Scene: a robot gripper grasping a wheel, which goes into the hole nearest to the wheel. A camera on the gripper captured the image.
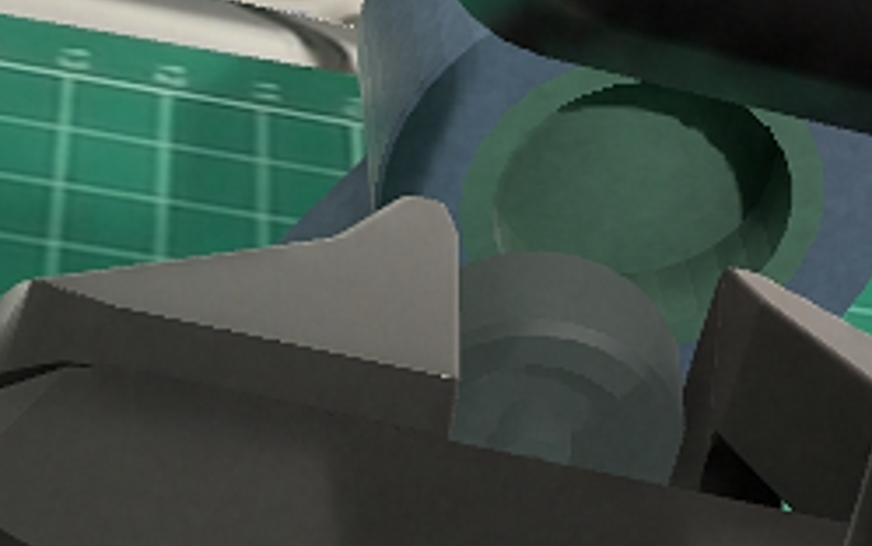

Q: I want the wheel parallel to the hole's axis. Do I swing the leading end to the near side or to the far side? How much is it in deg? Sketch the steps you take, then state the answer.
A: Leading end at [535, 372]
10 mm back along its center line: [533, 448]
If it were straight, that would be at [550, 460]
The difference has a component of 14.6 px to the near side
At about 10.92 px/mm, that's 14.6 / 10.92 = 1.3 mm
Its rear end leans asin(1.3 / 10) = 7° that way, so its leading end points to the far side
So: near side, 7°
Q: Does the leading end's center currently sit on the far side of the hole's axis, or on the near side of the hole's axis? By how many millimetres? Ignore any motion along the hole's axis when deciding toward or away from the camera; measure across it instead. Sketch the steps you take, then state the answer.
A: Leading end at [535, 372], hole at [644, 208]
Gap along the axis ≈ 21.1 mm
Pushed straight in, it lands at [507, 205]
Its miss has a component of 28.7 px to the near side
Scale that way ≈ 10.33 px/mm
Offset = 28.7 / 10.33 = 2.8 mm
So: near side, 2.8 mm
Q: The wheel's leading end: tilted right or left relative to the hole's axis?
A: right
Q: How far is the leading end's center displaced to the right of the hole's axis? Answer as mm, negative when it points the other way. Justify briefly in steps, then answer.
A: Leading end at [535, 372], hole at [644, 208]
Gap along the axis ≈ 21.1 mm
Pushed straight in, it lands at [507, 205]
Its miss has a component of 133.5 px left
Scale that way ≈ 12.78 px/mm
Offset = 133.5 / 12.78 = 10.4 mm
So: -10.4
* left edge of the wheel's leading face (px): [390, 393]
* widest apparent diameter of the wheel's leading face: 294 px
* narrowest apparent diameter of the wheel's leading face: 247 px
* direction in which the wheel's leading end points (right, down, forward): [-0.09, -0.51, 0.85]
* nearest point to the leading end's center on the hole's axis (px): [682, 373]
